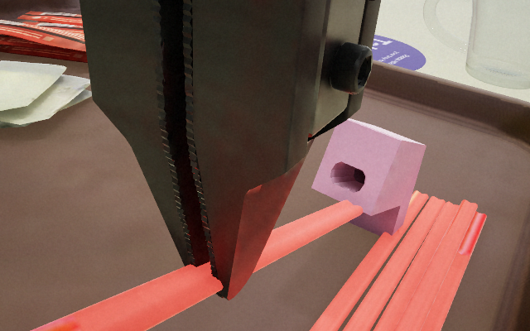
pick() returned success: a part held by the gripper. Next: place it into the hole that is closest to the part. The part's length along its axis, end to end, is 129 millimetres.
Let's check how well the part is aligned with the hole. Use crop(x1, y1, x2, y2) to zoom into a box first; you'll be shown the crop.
crop(270, 110, 440, 280)
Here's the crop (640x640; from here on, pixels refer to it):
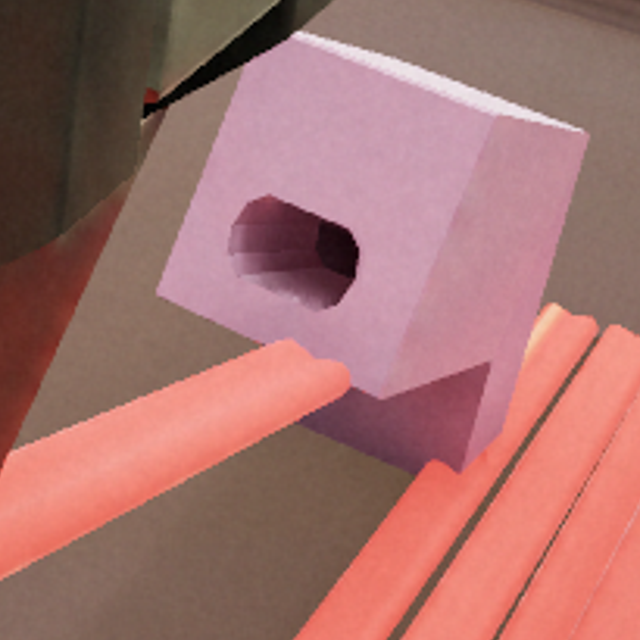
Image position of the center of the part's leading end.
(310, 367)
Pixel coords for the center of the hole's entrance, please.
(292, 252)
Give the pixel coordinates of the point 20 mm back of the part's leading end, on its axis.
(213, 413)
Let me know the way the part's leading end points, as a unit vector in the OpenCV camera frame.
[0.47, -0.08, 0.88]
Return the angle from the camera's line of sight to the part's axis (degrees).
21
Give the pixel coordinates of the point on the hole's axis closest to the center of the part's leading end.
(272, 254)
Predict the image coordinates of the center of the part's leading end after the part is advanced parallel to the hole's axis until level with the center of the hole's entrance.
(328, 362)
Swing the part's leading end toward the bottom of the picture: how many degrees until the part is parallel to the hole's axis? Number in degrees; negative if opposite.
+4
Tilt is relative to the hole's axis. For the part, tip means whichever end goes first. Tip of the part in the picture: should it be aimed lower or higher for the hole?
lower
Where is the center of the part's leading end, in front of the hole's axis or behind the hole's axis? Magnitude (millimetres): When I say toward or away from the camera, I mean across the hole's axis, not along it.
1.4 mm in front
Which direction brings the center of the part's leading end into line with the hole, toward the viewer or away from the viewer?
away
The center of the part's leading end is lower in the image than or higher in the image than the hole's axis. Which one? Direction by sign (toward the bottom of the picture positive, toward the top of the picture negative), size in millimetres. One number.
+8.9
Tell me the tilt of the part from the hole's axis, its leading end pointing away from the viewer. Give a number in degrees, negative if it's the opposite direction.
-3
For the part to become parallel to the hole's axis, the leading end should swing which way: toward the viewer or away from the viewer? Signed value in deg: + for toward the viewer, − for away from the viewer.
-3
